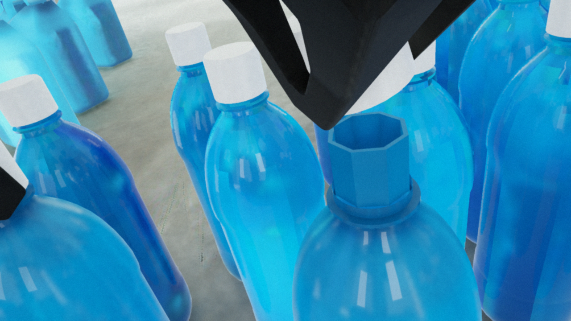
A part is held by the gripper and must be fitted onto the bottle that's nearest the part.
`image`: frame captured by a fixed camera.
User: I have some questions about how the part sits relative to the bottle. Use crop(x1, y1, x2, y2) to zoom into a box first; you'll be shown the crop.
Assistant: crop(290, 20, 440, 170)
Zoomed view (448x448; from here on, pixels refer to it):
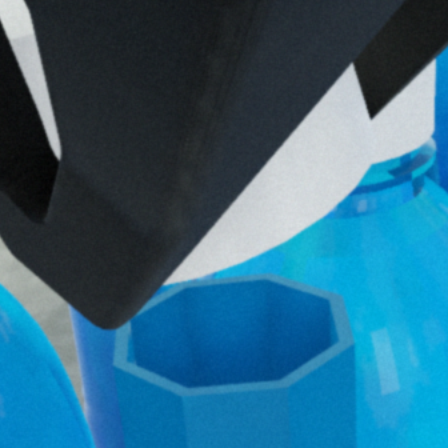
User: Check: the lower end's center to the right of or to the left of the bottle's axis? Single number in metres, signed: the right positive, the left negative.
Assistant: -0.0004
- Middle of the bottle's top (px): (229, 330)
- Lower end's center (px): (213, 193)
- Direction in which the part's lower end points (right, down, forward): [0.44, 0.75, 0.49]
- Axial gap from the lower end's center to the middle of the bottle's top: 0.0153 m
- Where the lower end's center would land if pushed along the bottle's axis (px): (225, 331)
